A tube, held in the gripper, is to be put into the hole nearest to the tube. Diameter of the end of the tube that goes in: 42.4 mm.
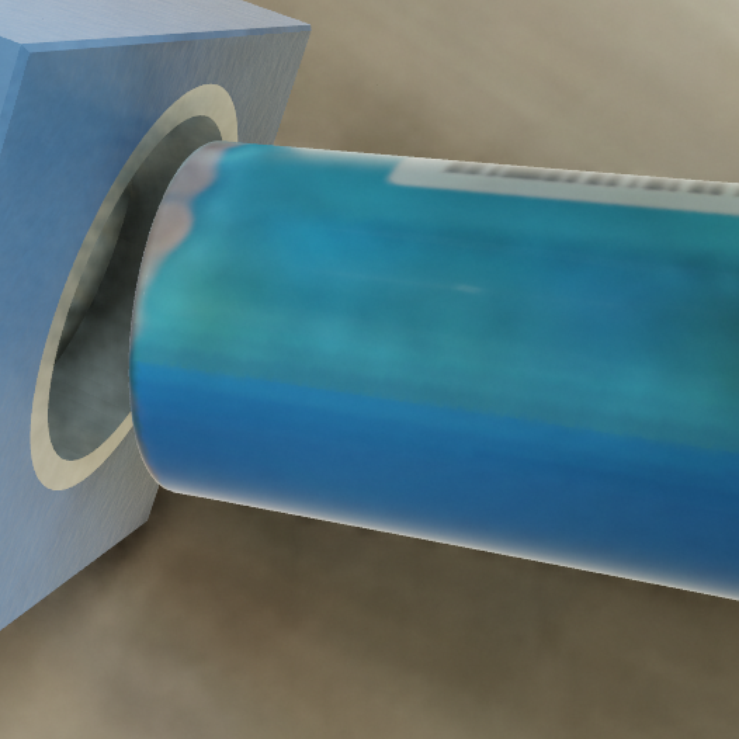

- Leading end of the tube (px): (192, 315)
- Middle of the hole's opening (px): (140, 290)
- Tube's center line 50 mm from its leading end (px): (621, 373)
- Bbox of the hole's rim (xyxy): [48, 115, 224, 460]
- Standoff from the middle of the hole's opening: 8 mm
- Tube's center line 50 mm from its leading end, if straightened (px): (593, 484)
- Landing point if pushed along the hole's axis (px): (137, 292)

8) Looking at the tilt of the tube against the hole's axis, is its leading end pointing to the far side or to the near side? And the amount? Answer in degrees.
Far side, 5°
